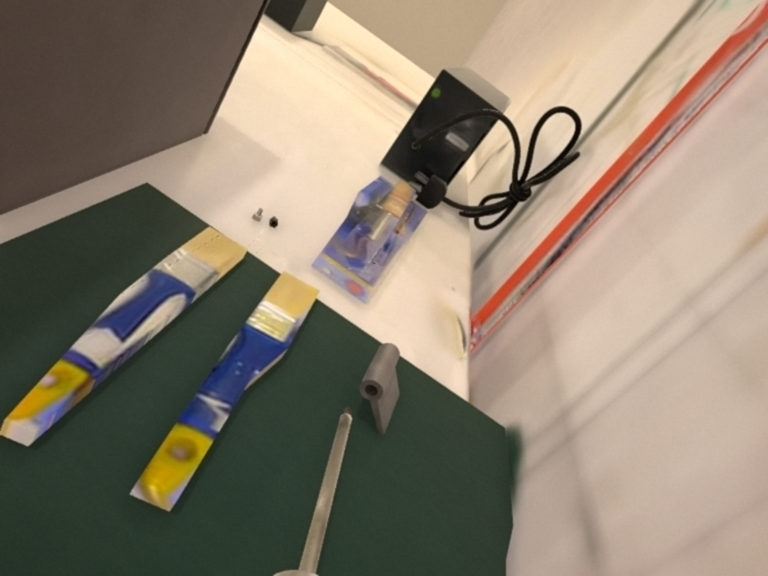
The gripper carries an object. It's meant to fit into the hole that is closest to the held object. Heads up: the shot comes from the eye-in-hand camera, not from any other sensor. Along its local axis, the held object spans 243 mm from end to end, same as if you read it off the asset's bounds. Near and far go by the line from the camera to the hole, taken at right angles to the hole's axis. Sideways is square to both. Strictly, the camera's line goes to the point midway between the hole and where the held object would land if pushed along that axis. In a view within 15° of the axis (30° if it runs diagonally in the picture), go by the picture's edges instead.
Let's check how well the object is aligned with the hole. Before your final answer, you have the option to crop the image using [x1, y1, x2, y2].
[310, 350, 410, 450]
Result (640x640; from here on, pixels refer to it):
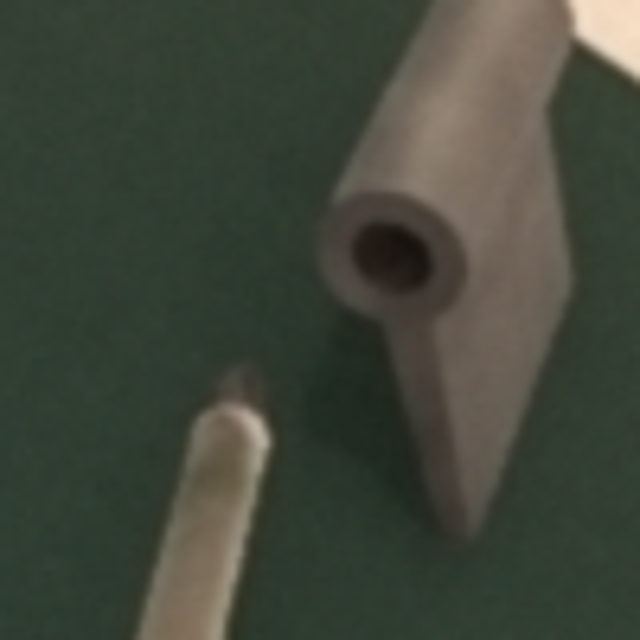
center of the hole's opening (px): (391, 258)
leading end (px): (247, 371)
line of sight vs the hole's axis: 37°
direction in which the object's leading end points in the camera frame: [0.06, -0.33, 0.94]
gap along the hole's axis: 1.76 cm
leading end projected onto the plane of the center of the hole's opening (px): (306, 256)
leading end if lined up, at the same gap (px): (337, 374)

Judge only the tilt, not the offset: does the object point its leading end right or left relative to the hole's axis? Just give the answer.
left

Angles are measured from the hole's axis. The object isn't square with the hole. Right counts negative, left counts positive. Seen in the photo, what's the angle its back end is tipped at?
-8°

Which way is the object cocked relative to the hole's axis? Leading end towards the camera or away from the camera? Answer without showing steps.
away

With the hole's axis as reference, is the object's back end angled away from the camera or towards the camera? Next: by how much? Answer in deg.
towards, 8°

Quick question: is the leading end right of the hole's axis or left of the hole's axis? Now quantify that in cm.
left, 0.69 cm

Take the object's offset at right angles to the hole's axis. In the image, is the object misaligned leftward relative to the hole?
Yes

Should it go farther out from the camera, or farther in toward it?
Farther in toward the camera, 4.1 mm.

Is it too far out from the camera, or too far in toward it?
Too far out from the camera, 4.1 mm.
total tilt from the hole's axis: 11°
